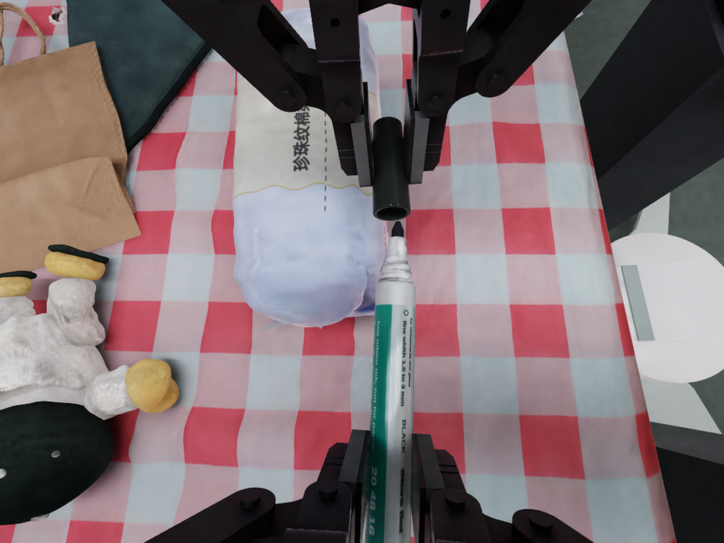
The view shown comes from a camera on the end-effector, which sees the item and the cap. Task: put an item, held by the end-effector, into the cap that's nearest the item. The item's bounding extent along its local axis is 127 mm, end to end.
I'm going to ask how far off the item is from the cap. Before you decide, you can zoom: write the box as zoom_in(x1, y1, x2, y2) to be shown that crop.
zoom_in(340, 190, 450, 300)
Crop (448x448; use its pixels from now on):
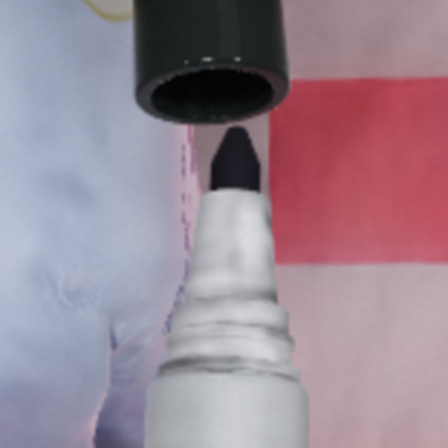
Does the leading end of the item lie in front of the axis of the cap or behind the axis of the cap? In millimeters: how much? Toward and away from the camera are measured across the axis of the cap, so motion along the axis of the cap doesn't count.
In front, 4.1 mm
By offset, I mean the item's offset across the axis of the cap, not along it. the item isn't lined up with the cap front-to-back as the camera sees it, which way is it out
forward, toward the camera
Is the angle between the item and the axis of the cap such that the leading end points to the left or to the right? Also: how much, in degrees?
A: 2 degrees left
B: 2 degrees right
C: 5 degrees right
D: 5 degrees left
C
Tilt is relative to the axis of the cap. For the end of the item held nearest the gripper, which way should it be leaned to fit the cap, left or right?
right
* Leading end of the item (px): (237, 128)
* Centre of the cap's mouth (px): (212, 95)
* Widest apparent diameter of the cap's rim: 122 px
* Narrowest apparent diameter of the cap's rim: 49 px
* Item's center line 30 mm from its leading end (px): (227, 421)
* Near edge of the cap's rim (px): (210, 70)
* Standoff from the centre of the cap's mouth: 5.5 mm
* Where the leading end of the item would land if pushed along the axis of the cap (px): (233, 77)
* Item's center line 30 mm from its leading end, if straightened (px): (255, 419)
